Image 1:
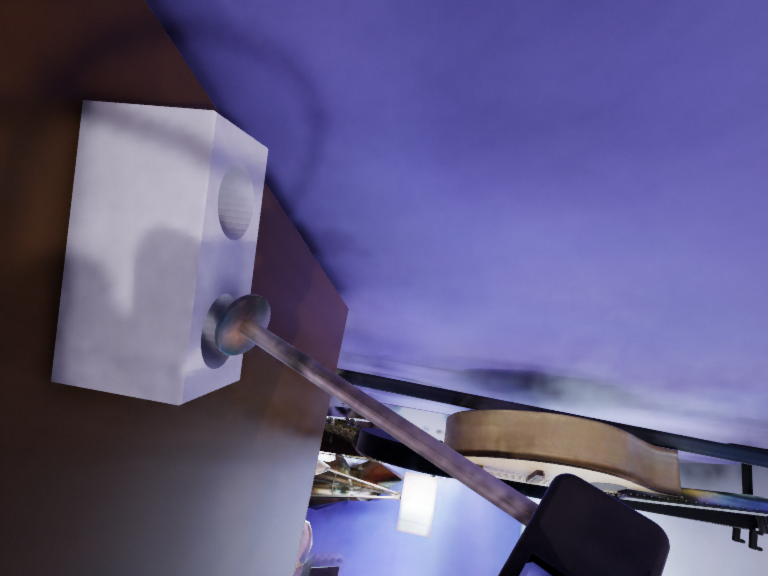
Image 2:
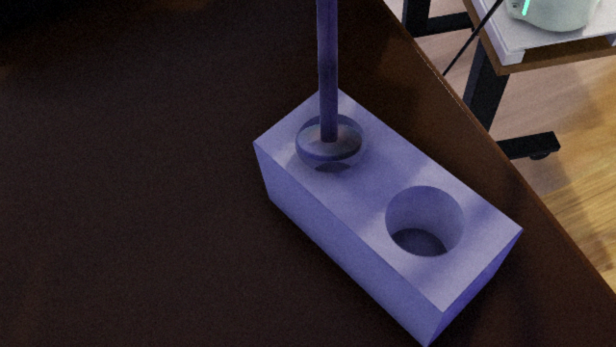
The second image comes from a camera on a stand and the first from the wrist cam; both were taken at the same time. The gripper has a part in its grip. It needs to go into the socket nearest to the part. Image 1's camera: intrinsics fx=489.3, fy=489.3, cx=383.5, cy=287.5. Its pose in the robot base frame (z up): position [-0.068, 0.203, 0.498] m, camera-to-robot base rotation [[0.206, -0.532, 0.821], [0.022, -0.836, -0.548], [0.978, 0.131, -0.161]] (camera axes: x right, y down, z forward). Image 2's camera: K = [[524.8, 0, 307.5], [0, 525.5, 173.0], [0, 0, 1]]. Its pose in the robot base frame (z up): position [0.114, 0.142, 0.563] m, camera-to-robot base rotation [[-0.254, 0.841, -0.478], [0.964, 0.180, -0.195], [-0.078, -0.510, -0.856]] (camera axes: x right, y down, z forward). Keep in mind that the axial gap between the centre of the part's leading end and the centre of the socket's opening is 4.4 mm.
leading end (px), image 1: [241, 323]
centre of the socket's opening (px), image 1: [221, 331]
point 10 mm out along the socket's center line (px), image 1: [254, 336]
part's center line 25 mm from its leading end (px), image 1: [304, 365]
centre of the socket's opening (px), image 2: [330, 141]
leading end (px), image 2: [329, 144]
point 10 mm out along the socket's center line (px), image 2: [328, 122]
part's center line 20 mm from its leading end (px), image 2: [328, 80]
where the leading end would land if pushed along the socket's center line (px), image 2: [329, 152]
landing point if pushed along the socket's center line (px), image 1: [227, 321]

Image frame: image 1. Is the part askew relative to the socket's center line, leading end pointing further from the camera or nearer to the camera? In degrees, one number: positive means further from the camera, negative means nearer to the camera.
16

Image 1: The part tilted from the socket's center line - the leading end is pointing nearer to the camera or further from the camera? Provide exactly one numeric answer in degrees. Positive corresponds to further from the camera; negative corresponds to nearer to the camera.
16

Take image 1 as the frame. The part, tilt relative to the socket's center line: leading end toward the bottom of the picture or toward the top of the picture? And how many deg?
19° up

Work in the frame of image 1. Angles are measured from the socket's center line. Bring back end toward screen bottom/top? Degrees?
Toward screen top, 19°

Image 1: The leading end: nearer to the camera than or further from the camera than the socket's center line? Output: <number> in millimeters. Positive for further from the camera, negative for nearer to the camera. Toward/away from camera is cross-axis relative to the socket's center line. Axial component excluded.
2.4

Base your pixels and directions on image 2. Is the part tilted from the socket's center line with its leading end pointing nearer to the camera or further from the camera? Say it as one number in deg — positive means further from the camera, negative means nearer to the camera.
-25
